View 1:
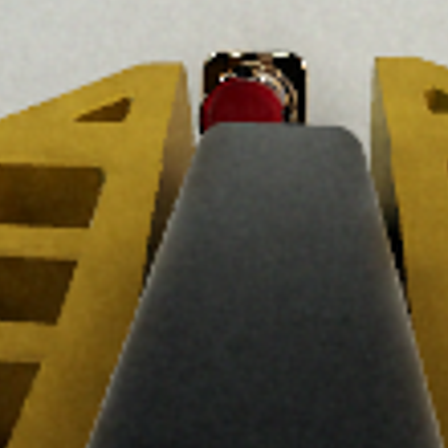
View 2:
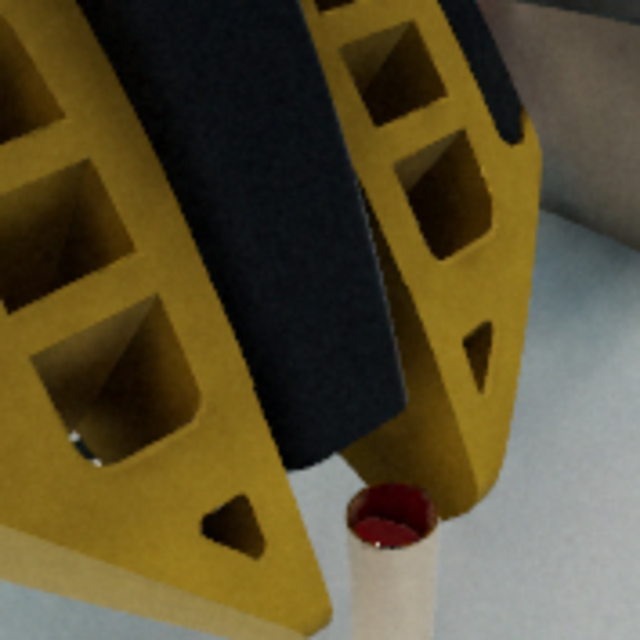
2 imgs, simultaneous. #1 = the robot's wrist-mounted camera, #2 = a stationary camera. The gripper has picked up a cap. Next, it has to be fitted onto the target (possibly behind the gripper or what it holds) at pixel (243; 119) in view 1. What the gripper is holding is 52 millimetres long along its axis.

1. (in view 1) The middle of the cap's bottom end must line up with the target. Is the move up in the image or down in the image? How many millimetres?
Up, 7.0 mm

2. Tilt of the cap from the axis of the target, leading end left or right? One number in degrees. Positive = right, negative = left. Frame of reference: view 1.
0.8

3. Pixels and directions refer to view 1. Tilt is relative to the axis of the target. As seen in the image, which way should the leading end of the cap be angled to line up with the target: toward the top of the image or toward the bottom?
bottom

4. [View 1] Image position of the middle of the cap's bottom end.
(278, 203)

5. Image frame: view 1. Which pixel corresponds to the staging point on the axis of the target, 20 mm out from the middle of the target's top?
(234, 132)

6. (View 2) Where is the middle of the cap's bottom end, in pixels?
(308, 414)

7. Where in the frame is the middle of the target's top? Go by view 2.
(392, 513)

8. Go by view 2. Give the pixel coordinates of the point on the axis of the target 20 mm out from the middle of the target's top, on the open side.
(382, 328)

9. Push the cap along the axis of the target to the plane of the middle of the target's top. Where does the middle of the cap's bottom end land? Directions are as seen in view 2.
(317, 495)

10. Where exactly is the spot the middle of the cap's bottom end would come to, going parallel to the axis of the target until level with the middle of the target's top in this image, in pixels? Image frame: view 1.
(278, 189)
